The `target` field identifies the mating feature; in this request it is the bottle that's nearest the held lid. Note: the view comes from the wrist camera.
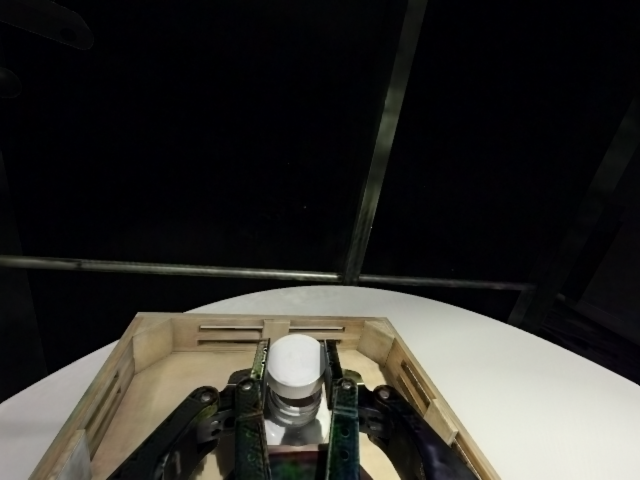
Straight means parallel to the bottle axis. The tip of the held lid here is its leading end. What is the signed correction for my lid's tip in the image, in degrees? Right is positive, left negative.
-6°
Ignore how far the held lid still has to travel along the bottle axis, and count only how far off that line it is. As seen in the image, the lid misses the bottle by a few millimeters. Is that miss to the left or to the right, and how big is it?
To the left, 2.9 mm
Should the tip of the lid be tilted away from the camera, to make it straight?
No
